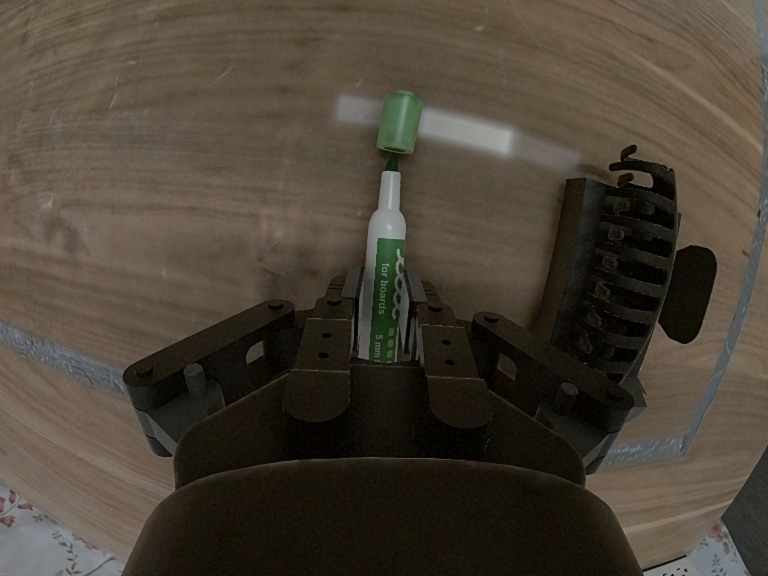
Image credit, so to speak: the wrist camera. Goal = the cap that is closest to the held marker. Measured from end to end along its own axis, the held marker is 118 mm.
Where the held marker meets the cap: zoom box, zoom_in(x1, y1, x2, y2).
zoom_in(340, 110, 460, 230)
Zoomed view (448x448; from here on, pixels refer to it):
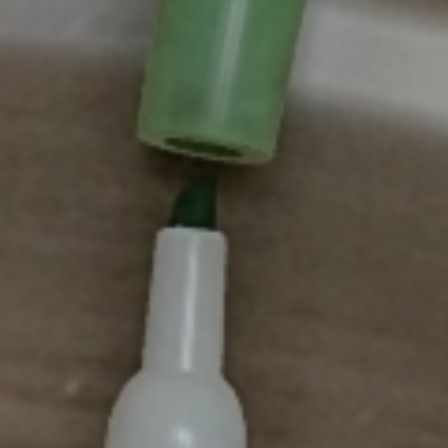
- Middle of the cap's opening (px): (203, 148)
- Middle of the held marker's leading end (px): (203, 177)
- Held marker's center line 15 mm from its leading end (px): (193, 304)
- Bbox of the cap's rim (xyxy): [162, 138, 244, 157]
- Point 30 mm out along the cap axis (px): (156, 402)
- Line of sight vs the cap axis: 81 degrees
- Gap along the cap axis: 3.2 mm
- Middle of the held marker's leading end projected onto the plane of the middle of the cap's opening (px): (208, 150)
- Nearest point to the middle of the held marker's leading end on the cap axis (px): (198, 174)
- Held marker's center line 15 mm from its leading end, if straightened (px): (179, 303)

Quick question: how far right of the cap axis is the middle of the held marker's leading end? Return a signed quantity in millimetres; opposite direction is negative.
0.5

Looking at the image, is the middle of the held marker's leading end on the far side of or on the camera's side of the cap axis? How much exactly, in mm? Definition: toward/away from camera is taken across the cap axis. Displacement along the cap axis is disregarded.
Can't tell exactly from this view: somewhere between 6.0 mm to the camera's side and 6.0 mm to the far side. A closer look or another angle would help.

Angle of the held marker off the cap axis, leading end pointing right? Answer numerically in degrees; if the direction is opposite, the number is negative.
-6
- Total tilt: 7 degrees
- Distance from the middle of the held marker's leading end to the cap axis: 1.7 mm
